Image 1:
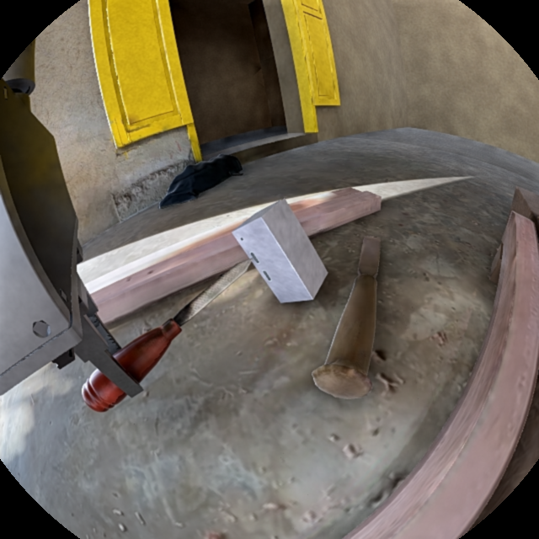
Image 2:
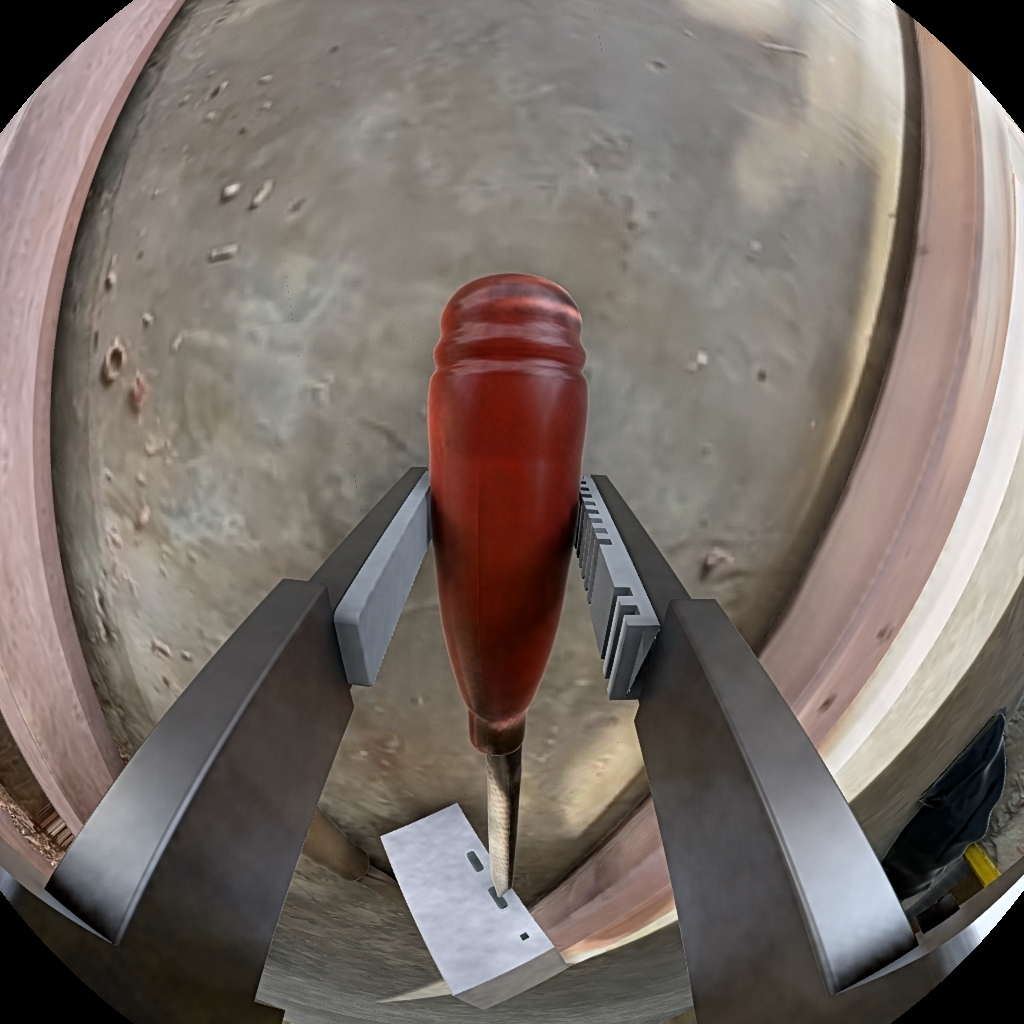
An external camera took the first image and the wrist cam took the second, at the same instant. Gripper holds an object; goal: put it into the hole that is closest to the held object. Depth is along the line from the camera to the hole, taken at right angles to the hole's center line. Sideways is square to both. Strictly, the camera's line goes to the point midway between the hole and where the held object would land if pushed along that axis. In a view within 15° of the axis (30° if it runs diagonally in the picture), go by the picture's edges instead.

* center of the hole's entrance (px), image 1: x=254, y=257
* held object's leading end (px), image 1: x=252, y=258
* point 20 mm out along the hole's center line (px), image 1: x=242, y=271
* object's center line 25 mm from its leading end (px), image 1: x=232, y=275
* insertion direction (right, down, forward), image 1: [0.50, -0.60, 0.63]
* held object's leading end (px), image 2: x=500, y=895
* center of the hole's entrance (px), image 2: x=497, y=897
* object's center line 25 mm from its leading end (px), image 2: x=501, y=864
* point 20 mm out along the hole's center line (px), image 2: x=484, y=878
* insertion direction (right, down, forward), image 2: [0.21, 0.93, 0.29]
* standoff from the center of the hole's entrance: 1.7 mm
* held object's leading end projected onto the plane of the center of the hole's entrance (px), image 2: x=501, y=897
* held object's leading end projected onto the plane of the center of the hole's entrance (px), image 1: x=253, y=257

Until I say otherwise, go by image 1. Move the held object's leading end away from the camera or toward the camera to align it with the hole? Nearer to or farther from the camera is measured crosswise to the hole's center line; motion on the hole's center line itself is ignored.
toward

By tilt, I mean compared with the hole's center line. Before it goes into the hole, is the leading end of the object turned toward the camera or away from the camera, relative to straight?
toward

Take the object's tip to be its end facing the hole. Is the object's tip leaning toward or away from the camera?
It's leaning toward the camera.

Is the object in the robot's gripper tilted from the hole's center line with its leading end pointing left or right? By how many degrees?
6 degrees right

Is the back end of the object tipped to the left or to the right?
left

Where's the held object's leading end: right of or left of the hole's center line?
left

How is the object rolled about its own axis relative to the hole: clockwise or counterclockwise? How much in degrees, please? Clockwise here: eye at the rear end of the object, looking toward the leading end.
12 degrees counterclockwise

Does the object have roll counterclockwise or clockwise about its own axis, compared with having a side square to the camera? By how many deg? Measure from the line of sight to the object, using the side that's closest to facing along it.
Hard to tell from this view: somewhere between 25 degrees clockwise and 7 degrees counterclockwise. A closer look or another angle would help.
